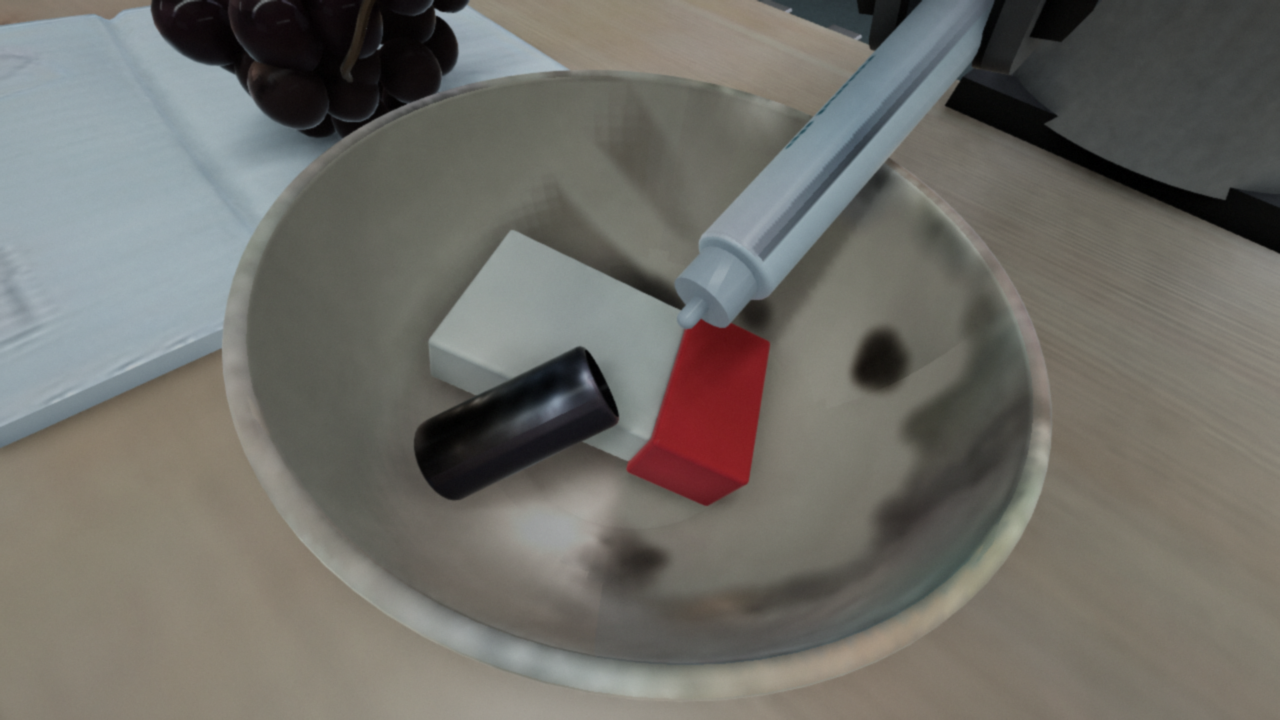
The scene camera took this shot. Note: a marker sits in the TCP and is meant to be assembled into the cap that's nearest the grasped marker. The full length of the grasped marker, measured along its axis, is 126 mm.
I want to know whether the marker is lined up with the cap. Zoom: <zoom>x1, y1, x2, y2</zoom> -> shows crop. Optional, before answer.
<zoom>500, 80, 970, 550</zoom>
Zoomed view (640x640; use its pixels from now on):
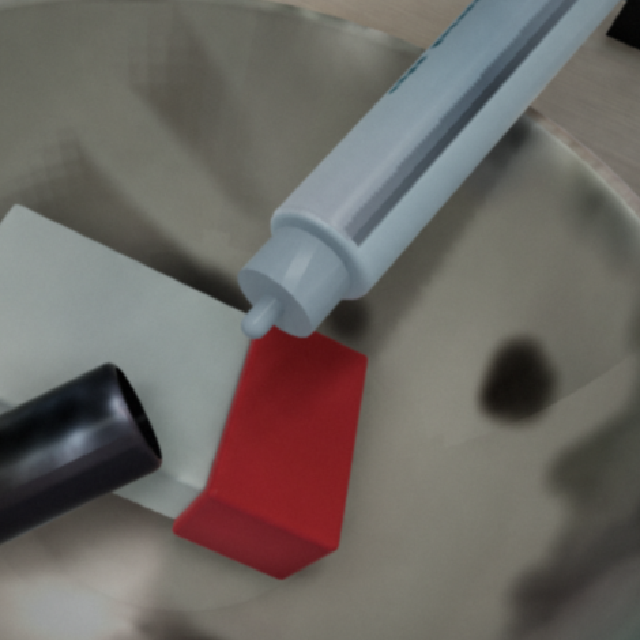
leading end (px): x=245, y=335
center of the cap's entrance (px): x=138, y=412
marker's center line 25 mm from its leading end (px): x=373, y=192
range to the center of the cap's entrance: 7.9 cm
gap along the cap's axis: 15.9 mm
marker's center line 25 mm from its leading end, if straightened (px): x=439, y=241
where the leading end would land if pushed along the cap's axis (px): x=124, y=394
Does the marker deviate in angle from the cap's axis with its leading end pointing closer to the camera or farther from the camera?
closer
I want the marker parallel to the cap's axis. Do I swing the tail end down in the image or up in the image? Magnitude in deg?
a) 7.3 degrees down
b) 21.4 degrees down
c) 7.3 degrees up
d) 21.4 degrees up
b
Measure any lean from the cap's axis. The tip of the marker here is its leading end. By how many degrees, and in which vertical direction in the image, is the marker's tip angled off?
21.4° down
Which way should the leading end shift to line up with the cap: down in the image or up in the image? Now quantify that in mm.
2.8 mm down
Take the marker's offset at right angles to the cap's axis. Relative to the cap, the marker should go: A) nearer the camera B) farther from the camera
B
